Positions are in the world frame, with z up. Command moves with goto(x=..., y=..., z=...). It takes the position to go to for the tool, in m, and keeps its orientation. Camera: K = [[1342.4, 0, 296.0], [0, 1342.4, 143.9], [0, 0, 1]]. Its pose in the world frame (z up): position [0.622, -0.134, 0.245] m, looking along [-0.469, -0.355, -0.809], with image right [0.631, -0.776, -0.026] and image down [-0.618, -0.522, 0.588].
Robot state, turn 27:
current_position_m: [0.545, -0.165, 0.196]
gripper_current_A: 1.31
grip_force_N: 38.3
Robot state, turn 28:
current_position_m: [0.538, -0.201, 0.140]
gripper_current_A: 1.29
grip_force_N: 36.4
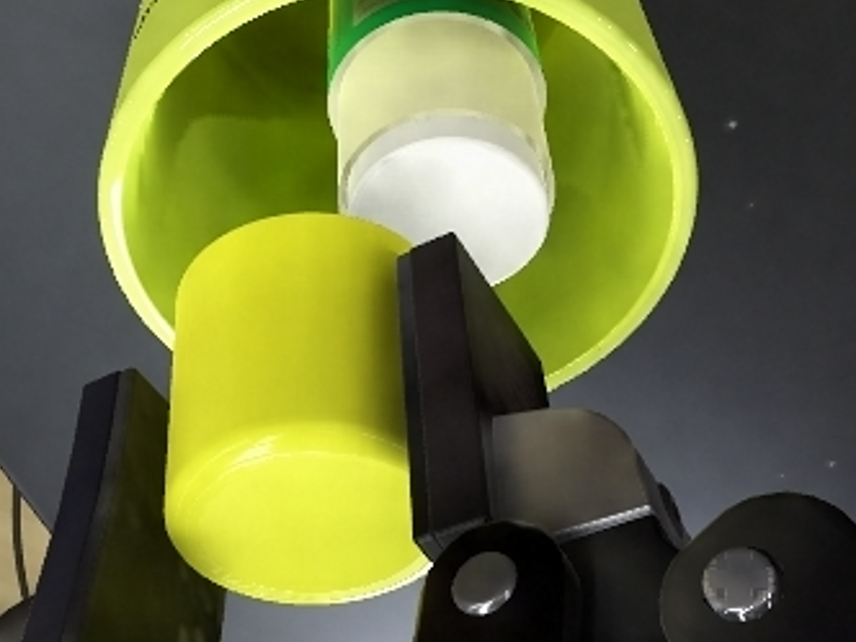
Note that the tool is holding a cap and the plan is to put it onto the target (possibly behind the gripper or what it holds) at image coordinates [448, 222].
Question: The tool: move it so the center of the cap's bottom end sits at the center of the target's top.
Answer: goto(x=0.550, y=-0.212, z=0.127)
